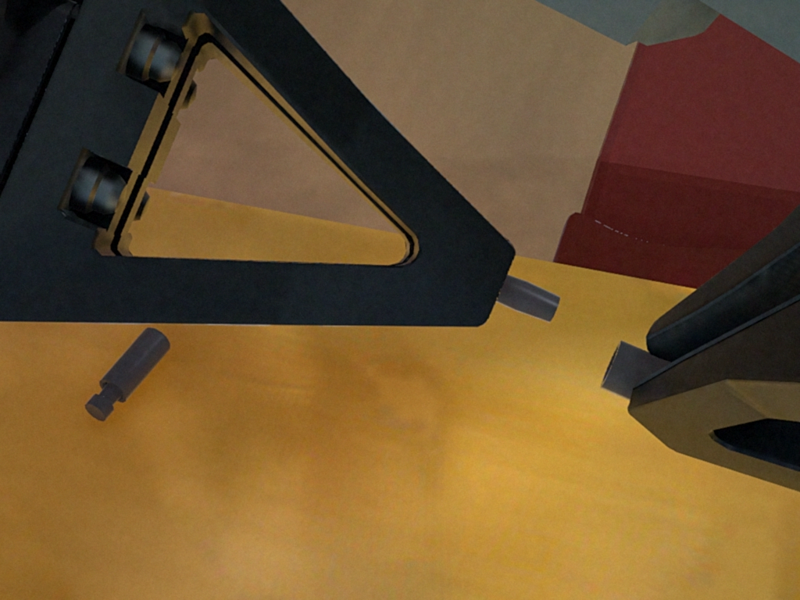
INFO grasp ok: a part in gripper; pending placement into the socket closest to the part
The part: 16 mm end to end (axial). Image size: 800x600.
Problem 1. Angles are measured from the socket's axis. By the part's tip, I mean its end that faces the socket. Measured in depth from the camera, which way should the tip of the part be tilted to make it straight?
Toward the camera

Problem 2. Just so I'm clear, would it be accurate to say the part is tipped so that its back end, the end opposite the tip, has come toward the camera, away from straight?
Yes

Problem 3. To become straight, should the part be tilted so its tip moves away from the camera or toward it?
It should be tilted so its tip moves toward the camera.

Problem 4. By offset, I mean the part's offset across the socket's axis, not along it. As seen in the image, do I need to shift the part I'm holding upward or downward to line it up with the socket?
downward

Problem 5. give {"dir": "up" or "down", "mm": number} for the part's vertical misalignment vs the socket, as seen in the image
{"dir": "up", "mm": 4.6}

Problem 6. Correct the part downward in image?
Yes
